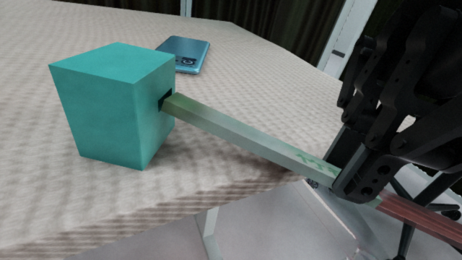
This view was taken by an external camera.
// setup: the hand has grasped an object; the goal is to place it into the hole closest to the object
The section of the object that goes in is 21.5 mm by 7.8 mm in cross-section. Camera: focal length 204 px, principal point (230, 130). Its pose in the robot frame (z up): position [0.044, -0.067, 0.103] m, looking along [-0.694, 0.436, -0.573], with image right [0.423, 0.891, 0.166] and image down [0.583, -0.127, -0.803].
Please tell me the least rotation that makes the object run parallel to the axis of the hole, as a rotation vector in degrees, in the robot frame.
[11, -7, 2]

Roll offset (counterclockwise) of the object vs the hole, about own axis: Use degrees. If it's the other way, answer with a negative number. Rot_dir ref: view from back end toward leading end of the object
-10

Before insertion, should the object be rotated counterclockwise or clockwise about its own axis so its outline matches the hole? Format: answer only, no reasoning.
Counterclockwise

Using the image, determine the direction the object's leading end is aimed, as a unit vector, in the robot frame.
[-0.58, -0.78, 0.23]

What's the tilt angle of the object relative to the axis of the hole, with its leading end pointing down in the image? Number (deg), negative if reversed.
-12

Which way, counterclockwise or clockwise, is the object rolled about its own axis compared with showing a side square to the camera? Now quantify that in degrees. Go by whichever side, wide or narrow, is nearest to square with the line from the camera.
Counterclockwise, 25°

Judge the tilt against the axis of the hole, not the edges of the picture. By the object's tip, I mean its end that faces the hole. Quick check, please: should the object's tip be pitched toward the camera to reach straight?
No

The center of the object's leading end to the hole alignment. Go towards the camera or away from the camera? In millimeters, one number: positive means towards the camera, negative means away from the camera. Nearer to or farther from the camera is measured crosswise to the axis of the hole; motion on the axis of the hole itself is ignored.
-1.1

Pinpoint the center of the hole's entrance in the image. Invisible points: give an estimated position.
(165, 99)

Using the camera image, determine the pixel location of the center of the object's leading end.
(169, 100)

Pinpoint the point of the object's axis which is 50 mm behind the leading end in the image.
(236, 131)

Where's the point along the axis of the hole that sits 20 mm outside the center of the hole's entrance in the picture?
(194, 105)

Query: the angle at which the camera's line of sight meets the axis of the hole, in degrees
69°

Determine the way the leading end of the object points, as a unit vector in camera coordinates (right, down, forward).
[-0.91, -0.42, -0.07]

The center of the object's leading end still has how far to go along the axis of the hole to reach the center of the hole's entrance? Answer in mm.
3.0 mm

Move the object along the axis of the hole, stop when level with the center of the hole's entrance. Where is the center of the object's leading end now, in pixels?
(164, 99)
